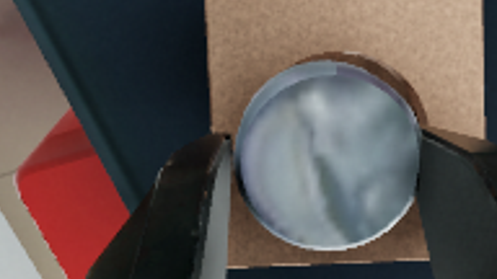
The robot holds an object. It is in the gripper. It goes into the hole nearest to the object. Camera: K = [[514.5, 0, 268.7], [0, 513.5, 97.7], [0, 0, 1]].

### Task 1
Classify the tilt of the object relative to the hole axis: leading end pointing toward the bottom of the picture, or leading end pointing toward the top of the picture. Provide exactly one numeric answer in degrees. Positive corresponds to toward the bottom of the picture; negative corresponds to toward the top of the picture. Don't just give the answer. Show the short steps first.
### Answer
Leading end at [323, 145]
10 mm back along its center line: [328, 158]
If it were straight, that would be at [328, 152]
The difference has a component of 5.9 px toward the bottom of the picture
At about 5.09 px/mm, that's 5.9 / 5.09 = 1.2 mm
Its tail end leans asin(1.2 / 10) = 7° that way, so its leading end points toward the top of the picture
So: -7
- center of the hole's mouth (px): [339, 141]
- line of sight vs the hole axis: 11°
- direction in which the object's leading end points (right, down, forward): [0.00, -0.17, 0.99]
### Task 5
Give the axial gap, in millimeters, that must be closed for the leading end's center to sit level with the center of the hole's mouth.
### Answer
Hard to tell from nearly end-on: roughly 0 to 7 mm. A look from the side would settle it.
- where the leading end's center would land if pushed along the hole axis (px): [320, 142]
